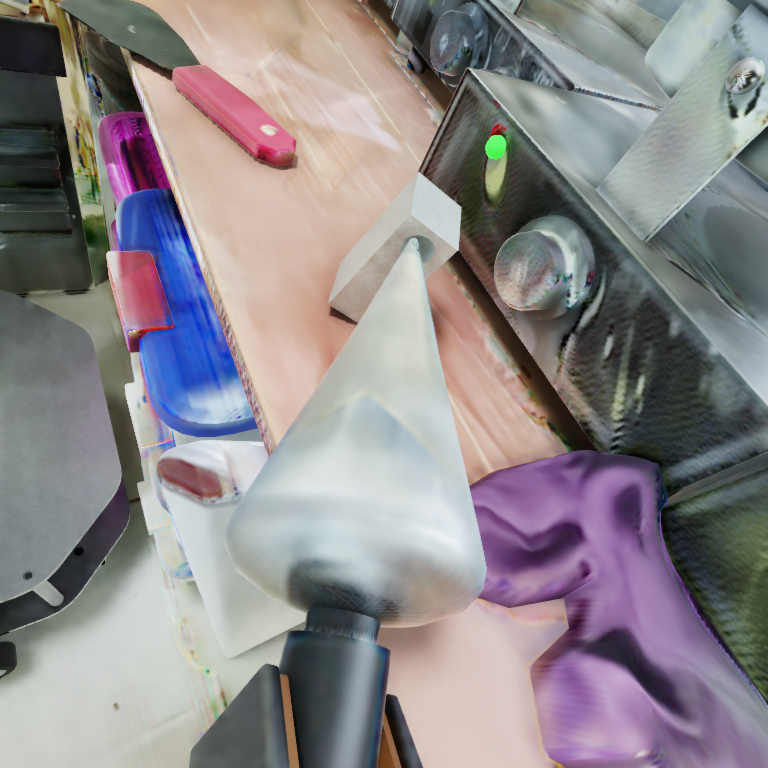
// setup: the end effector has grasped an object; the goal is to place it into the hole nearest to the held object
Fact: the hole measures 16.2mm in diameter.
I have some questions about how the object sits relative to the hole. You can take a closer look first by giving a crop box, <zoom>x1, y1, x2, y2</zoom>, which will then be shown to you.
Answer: <zoom>340, 160, 530, 350</zoom>
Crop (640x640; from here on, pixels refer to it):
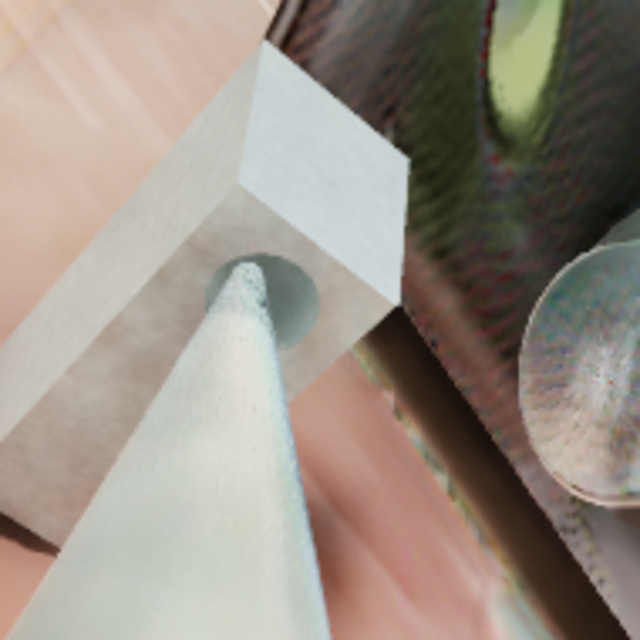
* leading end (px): (249,266)
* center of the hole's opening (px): (261,304)
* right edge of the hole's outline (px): (319,313)
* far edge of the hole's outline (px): (254,351)
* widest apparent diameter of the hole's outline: 116 px
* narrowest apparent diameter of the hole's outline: 98 px
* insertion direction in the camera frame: [0.14, -0.78, 0.61]
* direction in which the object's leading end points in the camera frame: [0.15, -0.78, 0.60]
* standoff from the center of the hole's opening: 6.2 mm
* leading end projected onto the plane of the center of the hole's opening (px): (254,240)
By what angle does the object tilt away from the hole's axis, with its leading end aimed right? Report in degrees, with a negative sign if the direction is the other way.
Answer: 1
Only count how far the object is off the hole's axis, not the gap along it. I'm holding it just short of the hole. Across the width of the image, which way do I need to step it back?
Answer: To the right.
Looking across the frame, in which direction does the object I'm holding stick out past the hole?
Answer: To the left.
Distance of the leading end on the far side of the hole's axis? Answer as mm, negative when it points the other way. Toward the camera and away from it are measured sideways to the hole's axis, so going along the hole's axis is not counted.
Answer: -9.9
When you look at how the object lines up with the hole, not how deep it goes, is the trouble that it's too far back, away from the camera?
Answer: No
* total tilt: 1°
